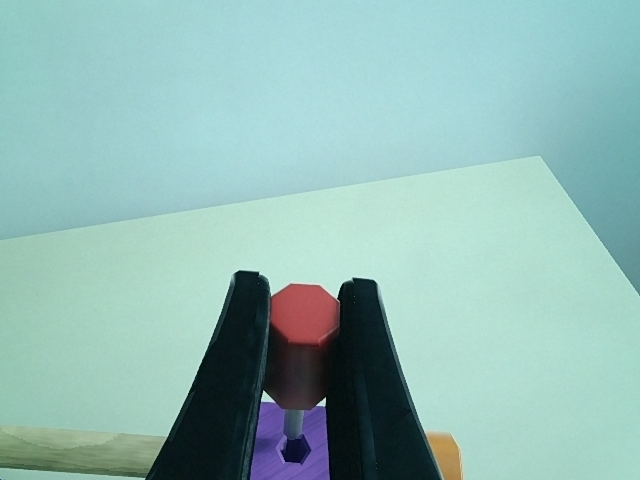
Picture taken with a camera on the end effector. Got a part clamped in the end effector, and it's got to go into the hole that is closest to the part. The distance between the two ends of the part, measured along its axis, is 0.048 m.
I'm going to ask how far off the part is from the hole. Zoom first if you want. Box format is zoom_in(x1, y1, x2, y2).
zoom_in(250, 370, 360, 480)
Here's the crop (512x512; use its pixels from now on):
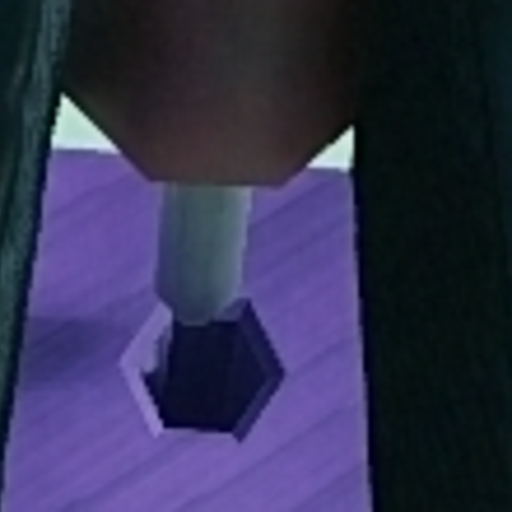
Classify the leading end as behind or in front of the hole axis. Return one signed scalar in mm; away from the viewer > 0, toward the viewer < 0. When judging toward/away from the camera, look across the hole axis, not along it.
2
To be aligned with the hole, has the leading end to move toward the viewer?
Yes
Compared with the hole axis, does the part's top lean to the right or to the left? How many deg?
Left, 1°
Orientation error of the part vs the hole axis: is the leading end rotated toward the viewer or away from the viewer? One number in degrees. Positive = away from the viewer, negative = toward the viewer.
-4
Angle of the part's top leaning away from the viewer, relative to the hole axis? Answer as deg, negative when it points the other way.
4
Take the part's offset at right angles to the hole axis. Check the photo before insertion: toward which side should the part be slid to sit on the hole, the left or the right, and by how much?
The right, 1 mm
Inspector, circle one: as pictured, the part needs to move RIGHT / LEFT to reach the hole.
Right
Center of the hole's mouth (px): [202, 367]
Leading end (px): [194, 306]
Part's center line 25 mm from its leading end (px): [220, 44]
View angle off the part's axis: 25°
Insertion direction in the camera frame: [-0.09, 0.62, 0.78]
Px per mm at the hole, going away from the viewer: 20.2
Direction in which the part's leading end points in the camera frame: [-0.08, 0.67, 0.73]
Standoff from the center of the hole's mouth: 3 mm
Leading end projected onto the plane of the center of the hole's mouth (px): [190, 330]
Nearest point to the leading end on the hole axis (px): [206, 343]
